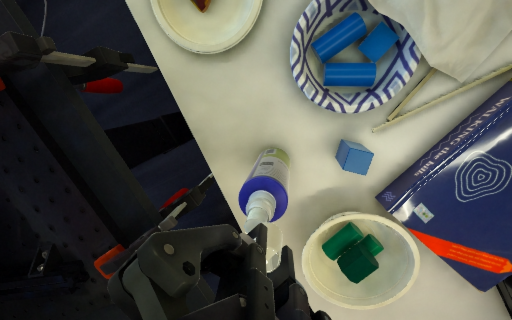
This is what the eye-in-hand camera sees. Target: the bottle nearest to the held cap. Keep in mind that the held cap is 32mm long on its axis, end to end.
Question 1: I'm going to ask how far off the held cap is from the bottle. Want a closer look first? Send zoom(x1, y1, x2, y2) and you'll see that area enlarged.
zoom(220, 170, 320, 270)
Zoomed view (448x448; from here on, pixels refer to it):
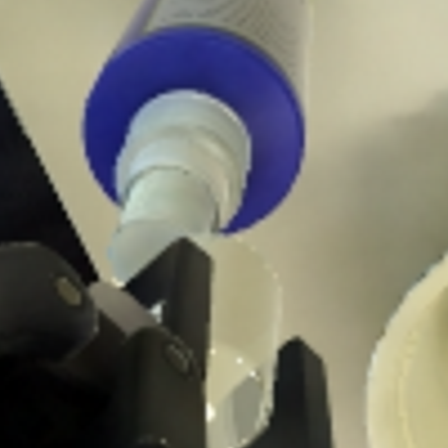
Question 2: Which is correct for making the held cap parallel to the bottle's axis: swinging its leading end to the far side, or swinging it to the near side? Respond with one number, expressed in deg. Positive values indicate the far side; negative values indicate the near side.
-4
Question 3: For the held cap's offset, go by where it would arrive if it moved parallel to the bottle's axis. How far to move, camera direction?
2.7 mm toward the camera.
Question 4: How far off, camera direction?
2.7 mm too far from the camera.
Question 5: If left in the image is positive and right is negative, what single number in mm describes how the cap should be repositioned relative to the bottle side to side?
+11.7 mm
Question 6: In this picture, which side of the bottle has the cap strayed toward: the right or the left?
It has strayed toward the right.
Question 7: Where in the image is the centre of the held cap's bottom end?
[213, 295]
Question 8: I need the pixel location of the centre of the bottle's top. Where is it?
[154, 260]
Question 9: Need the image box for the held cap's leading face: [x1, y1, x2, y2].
[146, 233, 281, 356]
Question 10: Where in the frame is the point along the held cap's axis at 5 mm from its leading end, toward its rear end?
[211, 310]
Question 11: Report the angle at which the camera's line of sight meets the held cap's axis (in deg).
30 degrees
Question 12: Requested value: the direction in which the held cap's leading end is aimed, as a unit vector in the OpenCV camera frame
[0.11, -0.22, 0.97]
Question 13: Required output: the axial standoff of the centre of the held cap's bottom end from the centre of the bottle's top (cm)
0.20 cm
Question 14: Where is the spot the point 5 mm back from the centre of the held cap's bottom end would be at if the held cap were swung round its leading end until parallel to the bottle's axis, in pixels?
[210, 311]
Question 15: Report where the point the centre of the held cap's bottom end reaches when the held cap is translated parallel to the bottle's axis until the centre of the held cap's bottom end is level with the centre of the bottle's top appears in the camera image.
[214, 289]
